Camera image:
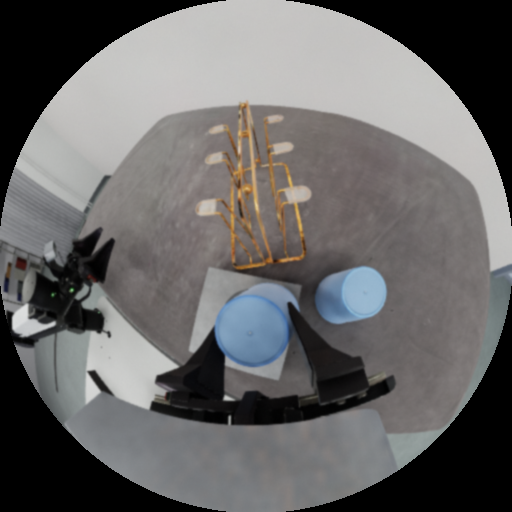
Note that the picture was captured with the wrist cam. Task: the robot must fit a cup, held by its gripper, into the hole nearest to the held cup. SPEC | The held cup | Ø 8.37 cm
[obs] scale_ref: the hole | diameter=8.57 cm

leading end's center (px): (267, 314)
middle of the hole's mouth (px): (250, 319)
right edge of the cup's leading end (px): (299, 313)
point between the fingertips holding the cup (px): (255, 312)
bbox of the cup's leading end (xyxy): [236, 282, 299, 344]
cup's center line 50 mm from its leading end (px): (261, 320)
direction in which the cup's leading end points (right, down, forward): [0.18, 0.20, 0.96]

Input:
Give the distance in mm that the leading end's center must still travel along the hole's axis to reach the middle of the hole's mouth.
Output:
Can't tell exactly from nearly end-on: about 0 to 26 mm. A side view would settle it.
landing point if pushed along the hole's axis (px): (268, 314)
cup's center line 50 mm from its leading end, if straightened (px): (261, 316)

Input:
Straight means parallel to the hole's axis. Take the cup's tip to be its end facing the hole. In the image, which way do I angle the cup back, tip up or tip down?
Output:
Tip down

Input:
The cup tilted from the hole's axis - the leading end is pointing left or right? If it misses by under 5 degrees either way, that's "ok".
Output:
ok

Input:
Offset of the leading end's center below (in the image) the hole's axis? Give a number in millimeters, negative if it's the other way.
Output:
-7.1

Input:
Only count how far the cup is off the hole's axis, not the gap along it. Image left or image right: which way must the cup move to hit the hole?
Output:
Image left

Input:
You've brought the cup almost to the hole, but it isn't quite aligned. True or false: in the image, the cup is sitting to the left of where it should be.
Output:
False
